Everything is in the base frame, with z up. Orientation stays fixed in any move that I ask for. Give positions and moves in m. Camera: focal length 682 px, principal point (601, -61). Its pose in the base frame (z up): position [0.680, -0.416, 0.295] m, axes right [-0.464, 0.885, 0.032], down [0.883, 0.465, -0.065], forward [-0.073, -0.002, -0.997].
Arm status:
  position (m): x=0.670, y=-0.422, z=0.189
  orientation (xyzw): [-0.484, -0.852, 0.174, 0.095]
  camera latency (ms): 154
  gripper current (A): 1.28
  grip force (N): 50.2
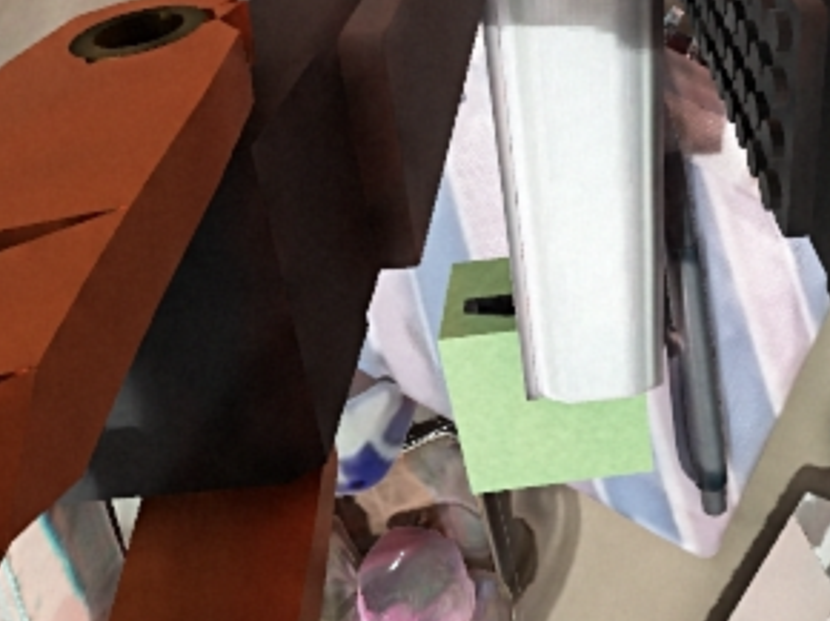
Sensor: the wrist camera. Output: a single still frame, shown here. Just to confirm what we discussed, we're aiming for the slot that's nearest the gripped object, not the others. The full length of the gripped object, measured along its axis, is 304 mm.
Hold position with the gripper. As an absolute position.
x=0.670, y=-0.422, z=0.189
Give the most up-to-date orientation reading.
[-0.484, -0.852, 0.174, 0.095]
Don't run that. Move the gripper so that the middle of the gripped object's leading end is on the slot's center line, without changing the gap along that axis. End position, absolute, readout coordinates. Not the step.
x=0.668, y=-0.440, z=0.162
